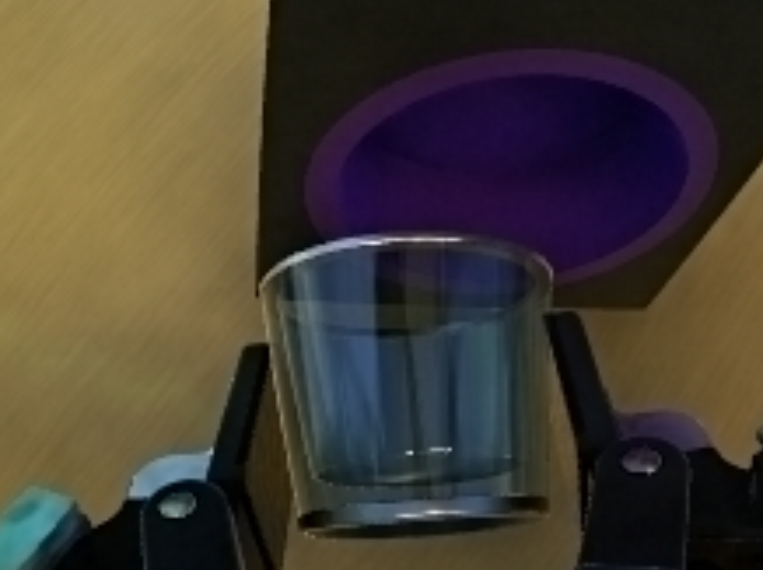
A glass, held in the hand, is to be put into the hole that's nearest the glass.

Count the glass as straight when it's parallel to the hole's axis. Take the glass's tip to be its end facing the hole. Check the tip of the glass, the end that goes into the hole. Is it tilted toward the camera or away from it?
Toward the camera
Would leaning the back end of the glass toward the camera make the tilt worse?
No
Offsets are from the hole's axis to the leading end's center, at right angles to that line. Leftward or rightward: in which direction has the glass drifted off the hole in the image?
Leftward
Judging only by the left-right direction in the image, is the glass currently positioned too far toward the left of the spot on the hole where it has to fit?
Yes
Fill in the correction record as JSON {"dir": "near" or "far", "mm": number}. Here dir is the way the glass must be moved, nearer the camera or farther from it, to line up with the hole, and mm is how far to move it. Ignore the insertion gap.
{"dir": "near", "mm": 18}
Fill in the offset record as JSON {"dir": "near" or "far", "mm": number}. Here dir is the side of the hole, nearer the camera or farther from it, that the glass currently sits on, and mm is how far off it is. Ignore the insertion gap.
{"dir": "far", "mm": 18}
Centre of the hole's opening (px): [514, 195]
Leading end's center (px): [406, 289]
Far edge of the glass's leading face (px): [418, 331]
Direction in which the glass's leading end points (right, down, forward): [-0.11, -0.87, 0.48]
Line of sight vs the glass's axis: 70°
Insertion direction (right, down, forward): [-0.11, -0.79, 0.60]
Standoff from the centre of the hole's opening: 0.005 m
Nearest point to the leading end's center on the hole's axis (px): [518, 221]
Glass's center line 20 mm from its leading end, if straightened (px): [413, 399]
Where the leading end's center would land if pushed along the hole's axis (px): [405, 264]
